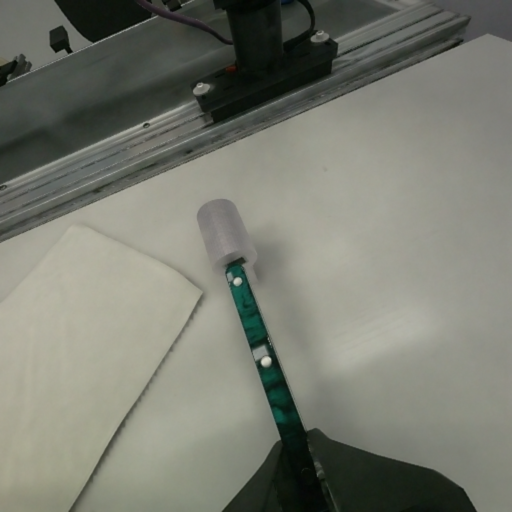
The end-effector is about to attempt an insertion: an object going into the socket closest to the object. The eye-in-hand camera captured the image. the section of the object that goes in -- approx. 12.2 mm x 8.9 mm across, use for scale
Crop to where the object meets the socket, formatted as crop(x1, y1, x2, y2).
crop(180, 250, 280, 350)
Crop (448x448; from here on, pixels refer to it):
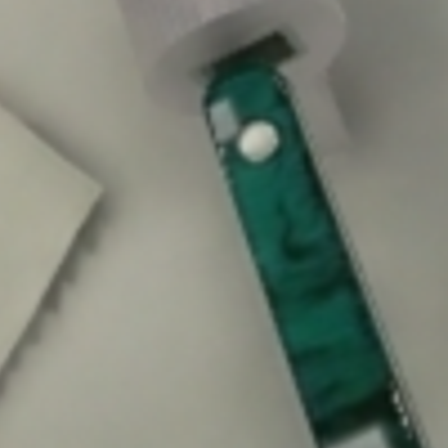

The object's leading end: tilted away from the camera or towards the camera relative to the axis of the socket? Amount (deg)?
Towards, 5°

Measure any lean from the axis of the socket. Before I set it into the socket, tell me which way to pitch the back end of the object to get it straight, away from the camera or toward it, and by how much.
Toward the camera by 5°

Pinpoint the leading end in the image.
[240, 72]

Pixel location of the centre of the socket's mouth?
[249, 61]

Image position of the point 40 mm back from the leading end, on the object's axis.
[340, 346]

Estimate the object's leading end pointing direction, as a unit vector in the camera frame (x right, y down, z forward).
[-0.36, -0.85, 0.39]

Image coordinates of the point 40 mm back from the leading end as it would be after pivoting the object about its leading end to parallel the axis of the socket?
[339, 342]

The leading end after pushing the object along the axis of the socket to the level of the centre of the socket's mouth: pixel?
[237, 65]
